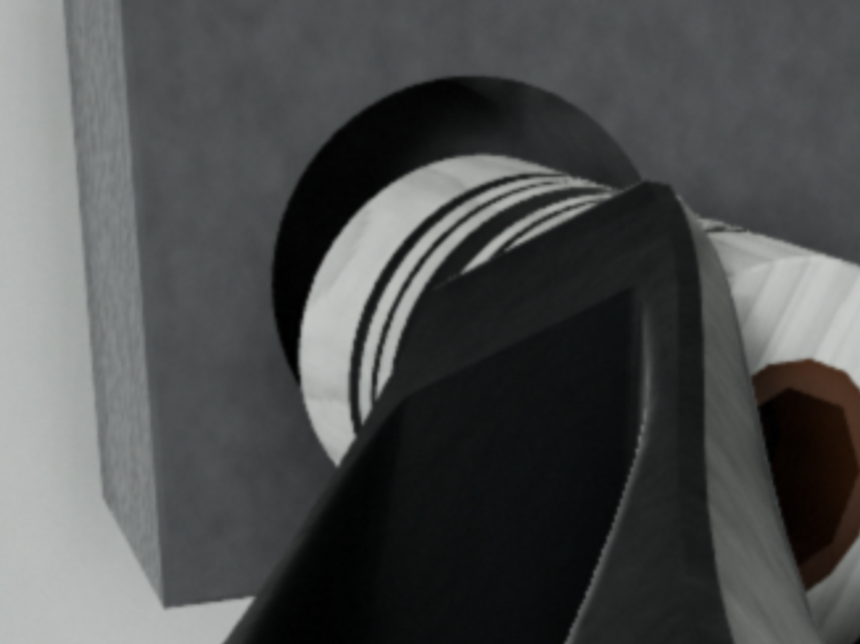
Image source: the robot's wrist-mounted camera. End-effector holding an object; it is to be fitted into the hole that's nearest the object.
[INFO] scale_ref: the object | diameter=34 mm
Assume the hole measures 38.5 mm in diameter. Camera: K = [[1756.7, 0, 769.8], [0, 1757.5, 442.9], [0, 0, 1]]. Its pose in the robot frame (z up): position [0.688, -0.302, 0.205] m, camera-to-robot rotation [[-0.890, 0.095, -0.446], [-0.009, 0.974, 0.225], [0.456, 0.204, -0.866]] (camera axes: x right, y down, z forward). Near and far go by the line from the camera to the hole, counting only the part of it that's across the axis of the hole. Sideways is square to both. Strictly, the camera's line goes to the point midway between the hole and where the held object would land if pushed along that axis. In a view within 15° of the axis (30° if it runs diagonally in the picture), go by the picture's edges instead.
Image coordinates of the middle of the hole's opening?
[478, 283]
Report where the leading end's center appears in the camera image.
[472, 338]
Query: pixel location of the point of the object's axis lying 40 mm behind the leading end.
[732, 463]
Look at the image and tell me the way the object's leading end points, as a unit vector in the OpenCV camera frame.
[-0.62, -0.28, 0.74]
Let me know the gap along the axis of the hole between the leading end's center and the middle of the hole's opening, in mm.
5.0 mm
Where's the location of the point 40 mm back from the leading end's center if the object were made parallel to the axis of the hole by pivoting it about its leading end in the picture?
[642, 423]
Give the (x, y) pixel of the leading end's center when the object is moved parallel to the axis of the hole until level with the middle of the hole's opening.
[456, 330]
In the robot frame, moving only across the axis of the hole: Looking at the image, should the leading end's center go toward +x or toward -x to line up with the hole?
-x
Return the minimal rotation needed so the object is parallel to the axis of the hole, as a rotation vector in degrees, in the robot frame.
[6, 11, 0]
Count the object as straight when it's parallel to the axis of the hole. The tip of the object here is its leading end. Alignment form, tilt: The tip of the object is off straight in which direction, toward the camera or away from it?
The tip is off straight by 13° toward the camera.
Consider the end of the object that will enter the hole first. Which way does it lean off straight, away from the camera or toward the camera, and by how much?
Toward the camera, 13°
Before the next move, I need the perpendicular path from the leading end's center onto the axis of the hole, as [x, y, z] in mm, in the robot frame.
[-2.3, -4.4, 0.0]
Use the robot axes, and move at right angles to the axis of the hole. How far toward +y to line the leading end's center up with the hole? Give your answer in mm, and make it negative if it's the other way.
-4.4
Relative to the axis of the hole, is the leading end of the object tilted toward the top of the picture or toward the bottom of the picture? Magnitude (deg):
0°
